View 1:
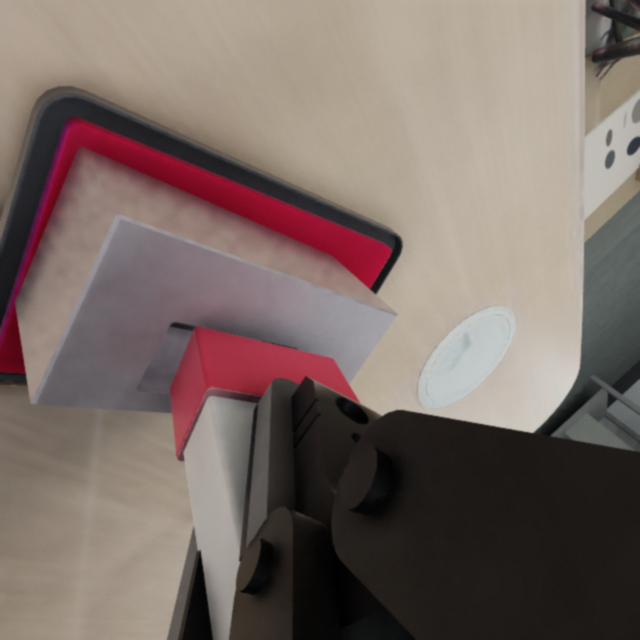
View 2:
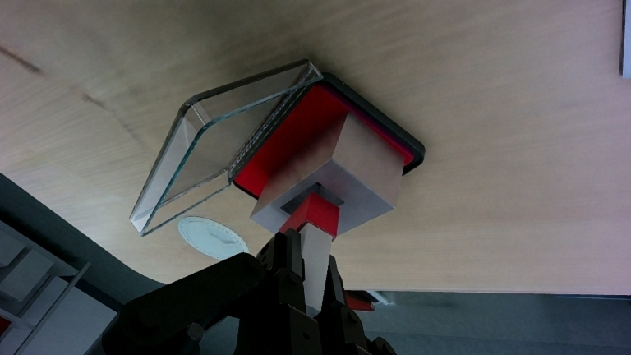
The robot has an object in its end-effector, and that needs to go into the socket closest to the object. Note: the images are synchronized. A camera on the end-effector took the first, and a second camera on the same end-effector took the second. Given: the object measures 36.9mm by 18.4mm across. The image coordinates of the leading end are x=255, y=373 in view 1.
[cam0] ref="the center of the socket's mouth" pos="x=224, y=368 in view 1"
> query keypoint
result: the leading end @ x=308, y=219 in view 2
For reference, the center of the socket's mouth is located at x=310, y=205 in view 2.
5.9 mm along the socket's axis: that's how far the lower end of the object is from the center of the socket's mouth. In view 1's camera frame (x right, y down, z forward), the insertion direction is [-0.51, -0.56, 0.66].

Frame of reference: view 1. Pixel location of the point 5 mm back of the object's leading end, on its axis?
x=260, y=386
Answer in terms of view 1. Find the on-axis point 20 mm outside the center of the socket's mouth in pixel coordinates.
x=259, y=424
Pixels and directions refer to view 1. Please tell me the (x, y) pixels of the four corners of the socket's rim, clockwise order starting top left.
x=172, y=321, x=299, y=348, x=264, y=403, x=134, y=391
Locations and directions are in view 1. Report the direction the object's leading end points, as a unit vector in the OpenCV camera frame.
[-0.32, -0.50, 0.81]
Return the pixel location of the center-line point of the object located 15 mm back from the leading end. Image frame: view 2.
x=304, y=238
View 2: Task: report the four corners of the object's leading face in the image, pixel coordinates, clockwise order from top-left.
x=312, y=191, x=340, y=208, x=304, y=244, x=278, y=230
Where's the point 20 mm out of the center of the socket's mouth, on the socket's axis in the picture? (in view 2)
x=300, y=234
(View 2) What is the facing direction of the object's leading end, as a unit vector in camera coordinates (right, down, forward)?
[0.13, -0.58, 0.80]
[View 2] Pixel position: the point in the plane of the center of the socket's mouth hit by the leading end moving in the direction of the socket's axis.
x=311, y=211
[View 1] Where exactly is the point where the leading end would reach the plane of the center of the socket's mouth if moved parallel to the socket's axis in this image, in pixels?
x=246, y=359
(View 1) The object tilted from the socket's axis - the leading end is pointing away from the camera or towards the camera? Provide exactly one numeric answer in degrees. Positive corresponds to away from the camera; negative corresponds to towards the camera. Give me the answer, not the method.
11
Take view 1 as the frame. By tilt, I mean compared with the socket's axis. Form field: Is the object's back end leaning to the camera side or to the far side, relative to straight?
The back end leans 11° to the camera side.
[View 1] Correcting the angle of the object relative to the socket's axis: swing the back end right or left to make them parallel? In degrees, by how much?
9° right
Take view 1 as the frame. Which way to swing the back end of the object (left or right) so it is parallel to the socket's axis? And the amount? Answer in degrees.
9° right
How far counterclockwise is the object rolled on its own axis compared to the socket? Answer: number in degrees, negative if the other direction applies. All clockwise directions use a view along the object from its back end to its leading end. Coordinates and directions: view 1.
7
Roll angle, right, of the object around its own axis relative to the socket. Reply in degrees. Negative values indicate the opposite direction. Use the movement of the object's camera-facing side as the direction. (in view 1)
-7
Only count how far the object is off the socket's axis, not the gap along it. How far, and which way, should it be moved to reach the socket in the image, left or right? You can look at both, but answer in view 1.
5.6 mm left
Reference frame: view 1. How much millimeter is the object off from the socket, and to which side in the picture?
5.6 mm to the right
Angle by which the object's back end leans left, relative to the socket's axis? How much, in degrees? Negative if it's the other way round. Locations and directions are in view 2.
-5
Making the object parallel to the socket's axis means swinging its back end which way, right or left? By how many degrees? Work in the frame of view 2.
5° left
